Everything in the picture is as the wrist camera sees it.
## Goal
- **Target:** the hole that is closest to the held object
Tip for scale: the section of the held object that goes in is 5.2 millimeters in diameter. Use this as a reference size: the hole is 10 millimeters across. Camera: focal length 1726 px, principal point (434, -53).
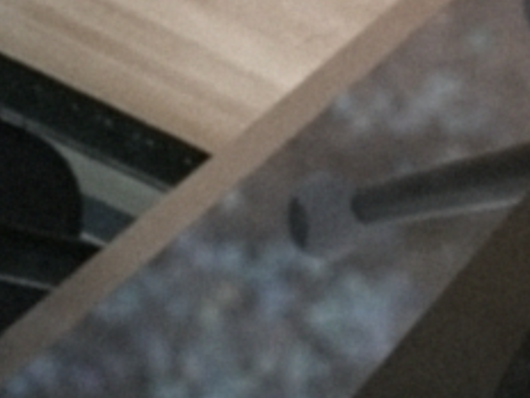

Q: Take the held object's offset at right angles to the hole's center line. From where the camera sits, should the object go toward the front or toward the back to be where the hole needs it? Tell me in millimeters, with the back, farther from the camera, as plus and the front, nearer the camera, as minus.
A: -4 mm
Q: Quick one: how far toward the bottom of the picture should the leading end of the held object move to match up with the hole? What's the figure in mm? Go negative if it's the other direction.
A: 0
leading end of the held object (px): (363, 206)
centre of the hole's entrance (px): (326, 216)
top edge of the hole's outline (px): (317, 172)
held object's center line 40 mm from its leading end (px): (510, 173)
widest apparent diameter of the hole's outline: 88 px
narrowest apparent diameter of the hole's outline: 82 px
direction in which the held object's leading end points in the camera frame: [-0.39, 0.21, 0.90]
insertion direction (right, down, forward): [-0.39, 0.21, 0.90]
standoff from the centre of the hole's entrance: 1 mm
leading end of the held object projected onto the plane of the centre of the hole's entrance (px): (360, 206)
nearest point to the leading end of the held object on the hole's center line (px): (329, 215)
